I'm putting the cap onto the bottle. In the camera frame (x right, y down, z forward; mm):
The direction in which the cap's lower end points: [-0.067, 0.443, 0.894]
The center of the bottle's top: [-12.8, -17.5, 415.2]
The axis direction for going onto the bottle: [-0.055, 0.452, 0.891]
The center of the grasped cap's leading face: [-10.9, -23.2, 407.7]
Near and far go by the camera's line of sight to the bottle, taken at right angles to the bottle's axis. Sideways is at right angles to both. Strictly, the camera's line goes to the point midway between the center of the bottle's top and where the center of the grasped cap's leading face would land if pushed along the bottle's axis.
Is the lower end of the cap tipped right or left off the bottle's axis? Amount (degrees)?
1° left

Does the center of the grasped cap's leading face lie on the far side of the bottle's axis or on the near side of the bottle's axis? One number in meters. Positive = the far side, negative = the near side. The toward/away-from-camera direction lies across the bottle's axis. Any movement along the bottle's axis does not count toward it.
0.0017

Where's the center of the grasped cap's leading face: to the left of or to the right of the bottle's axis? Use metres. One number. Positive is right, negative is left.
0.0013
